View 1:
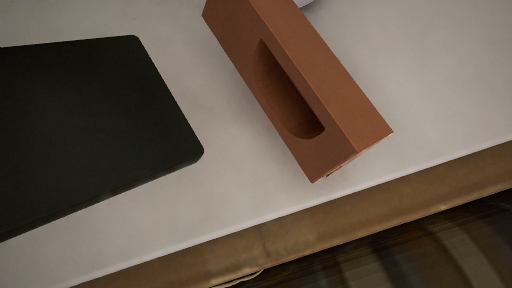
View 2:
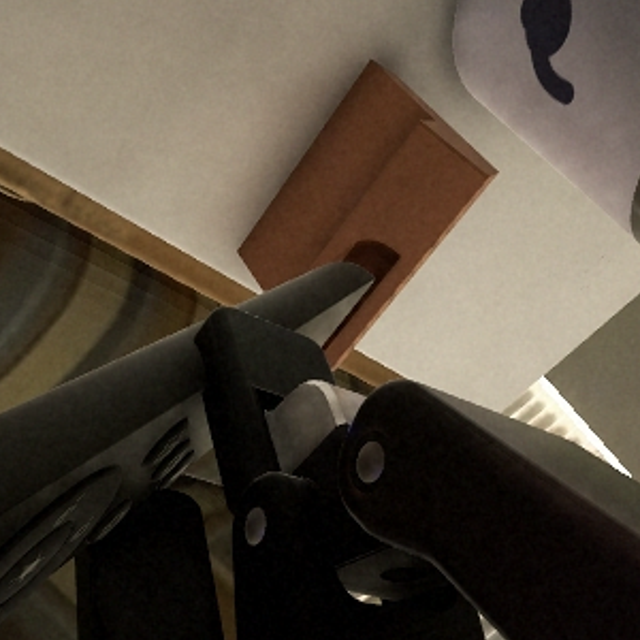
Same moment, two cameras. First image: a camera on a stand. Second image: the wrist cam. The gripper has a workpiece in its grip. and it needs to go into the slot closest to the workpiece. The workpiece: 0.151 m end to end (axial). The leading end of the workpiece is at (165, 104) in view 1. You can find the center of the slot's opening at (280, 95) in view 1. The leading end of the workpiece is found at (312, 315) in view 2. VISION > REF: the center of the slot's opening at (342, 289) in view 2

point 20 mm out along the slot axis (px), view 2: (320, 303)
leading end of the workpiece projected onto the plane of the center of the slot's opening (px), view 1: (277, 78)
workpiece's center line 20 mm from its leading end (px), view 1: (84, 126)
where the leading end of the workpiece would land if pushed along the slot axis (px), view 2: (360, 283)
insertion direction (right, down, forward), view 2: [0.33, -0.23, 0.92]
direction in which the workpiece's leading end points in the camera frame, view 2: [0.35, -0.22, 0.91]
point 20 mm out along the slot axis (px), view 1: (237, 108)
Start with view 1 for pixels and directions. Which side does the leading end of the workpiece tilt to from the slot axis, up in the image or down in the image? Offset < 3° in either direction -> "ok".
ok
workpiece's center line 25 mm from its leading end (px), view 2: (272, 340)
